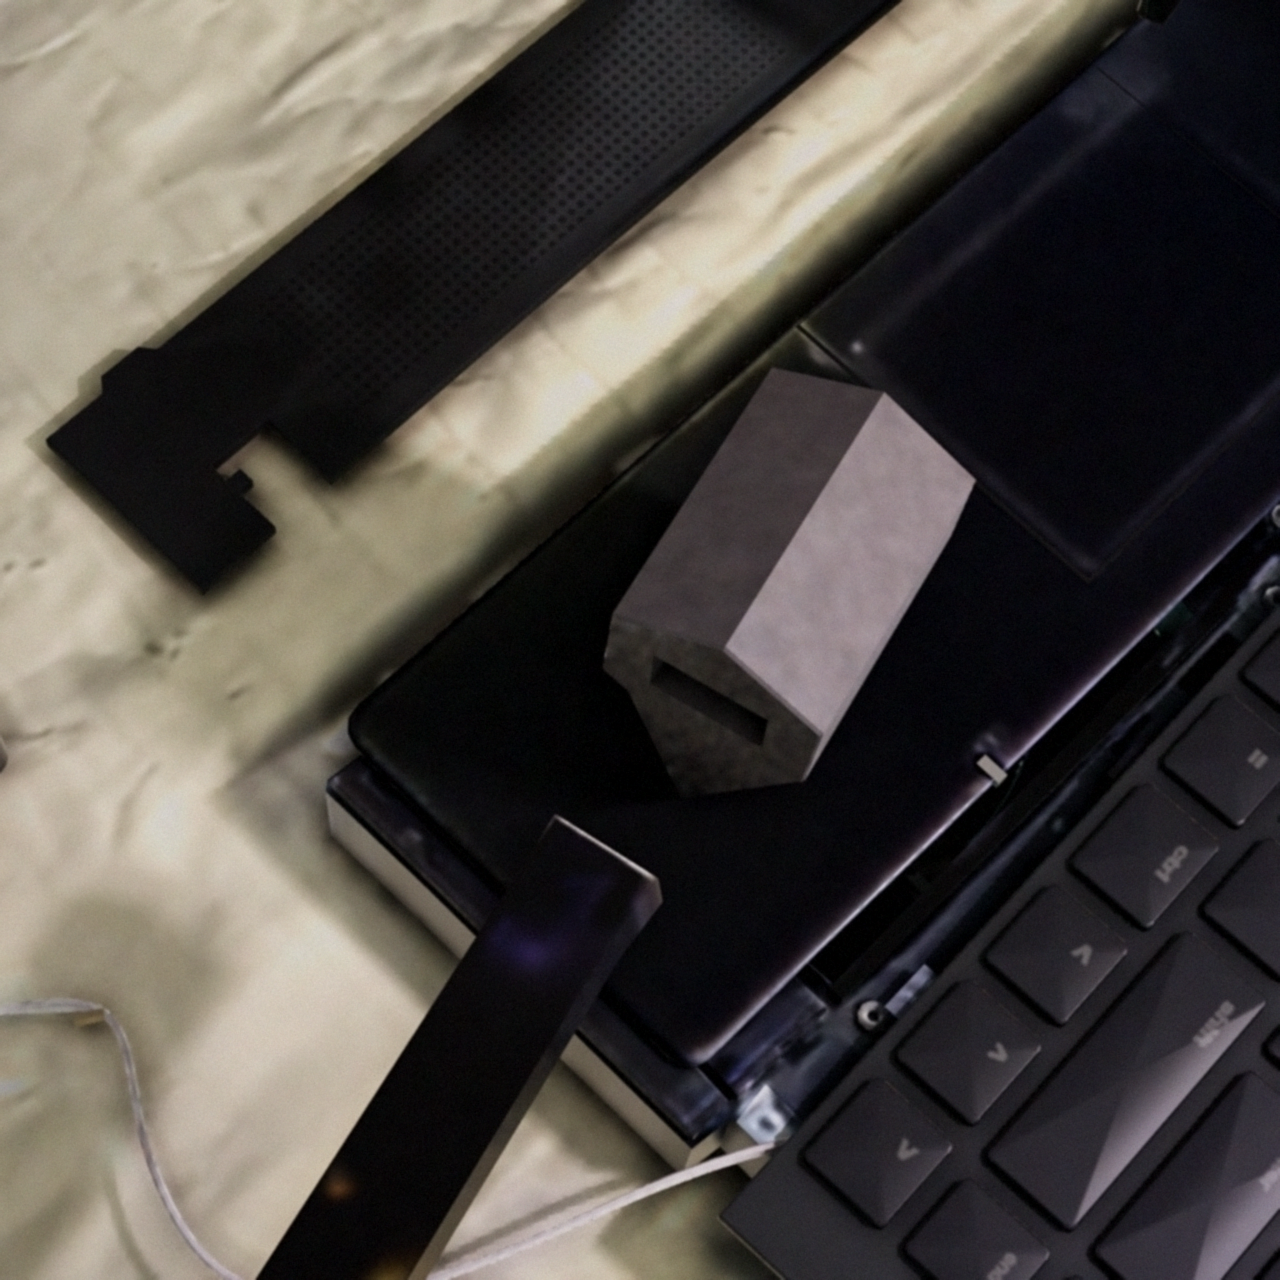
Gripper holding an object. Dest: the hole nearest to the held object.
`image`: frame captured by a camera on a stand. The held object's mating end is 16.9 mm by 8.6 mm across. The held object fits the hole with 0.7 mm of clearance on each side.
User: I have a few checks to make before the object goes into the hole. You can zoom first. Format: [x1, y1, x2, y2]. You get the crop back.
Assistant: [290, 600, 960, 1270]
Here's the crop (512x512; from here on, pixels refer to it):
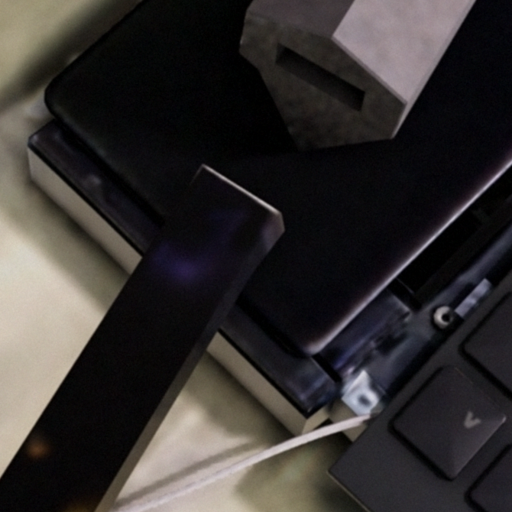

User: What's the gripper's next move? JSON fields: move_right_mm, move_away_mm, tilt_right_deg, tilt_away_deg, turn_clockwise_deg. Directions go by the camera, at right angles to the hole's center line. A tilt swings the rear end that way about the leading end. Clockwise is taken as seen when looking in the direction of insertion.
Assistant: {"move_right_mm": 0.2, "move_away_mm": 0.2, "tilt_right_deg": 0, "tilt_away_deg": -1, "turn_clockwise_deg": 7}
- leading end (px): (245, 195)
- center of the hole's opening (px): (319, 77)
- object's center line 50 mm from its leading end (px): (90, 439)
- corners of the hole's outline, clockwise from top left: (277, 42), (367, 93), (360, 112), (273, 62)
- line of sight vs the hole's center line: 69°
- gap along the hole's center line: 26 mm
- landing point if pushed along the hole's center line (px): (318, 76)
